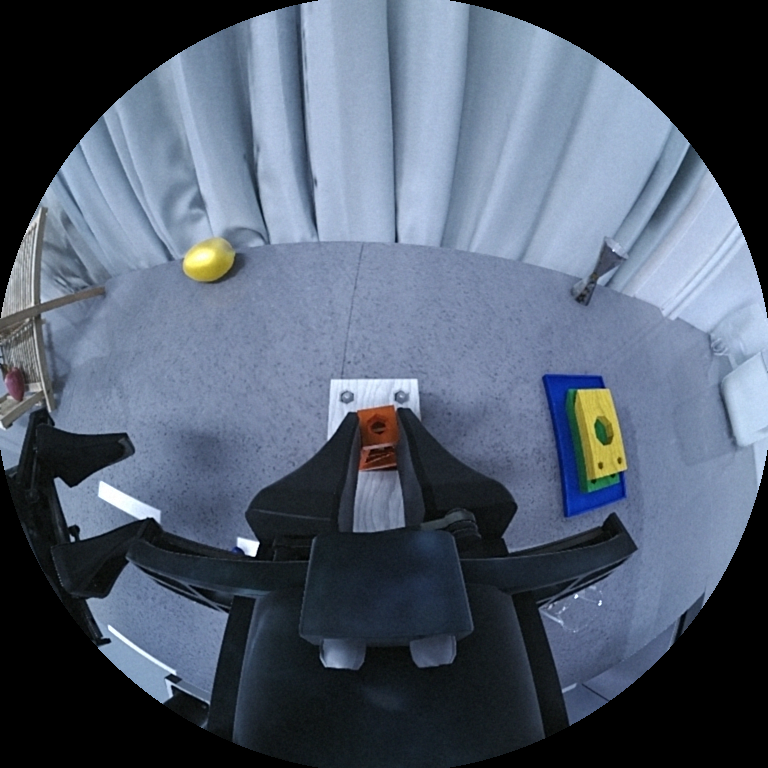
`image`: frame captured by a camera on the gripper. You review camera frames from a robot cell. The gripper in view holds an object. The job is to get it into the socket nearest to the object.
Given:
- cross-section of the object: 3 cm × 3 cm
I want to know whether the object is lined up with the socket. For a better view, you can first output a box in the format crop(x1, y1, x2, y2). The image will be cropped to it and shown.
crop(310, 400, 410, 500)
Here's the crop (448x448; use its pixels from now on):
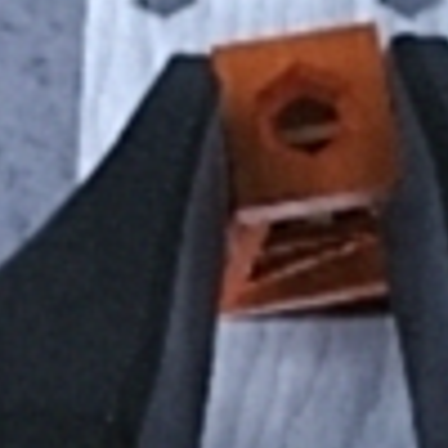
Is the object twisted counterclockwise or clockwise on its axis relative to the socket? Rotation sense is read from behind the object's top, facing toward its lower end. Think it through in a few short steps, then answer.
Across its lower end, its midline runs from x=191, y=208 to x=417, y=172
Matched to the socket, that would run from x=189, y=191 to x=419, y=189
So it's rolled about 9° counterclockwise
=> counterclockwise
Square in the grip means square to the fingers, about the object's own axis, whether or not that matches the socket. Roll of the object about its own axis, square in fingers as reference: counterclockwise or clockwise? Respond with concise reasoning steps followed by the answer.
Across its lower end, its midline runs from x=191, y=208 to x=417, y=172
Square in the fingers, that would run from x=189, y=191 to x=419, y=189
So it's rolled about 9° counterclockwise
=> counterclockwise
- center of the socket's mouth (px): x=289, y=196
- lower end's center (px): x=304, y=191
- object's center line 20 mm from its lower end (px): x=305, y=158
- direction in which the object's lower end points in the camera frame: [-0.03, 0.40, 0.92]
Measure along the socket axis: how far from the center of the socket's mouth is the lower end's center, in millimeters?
Can't tell exactly when looking along the axis: roughly 0 to 6 mm. A side view would settle it.
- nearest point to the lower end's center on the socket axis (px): x=289, y=194
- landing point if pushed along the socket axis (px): x=304, y=192
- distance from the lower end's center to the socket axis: 2.1 mm
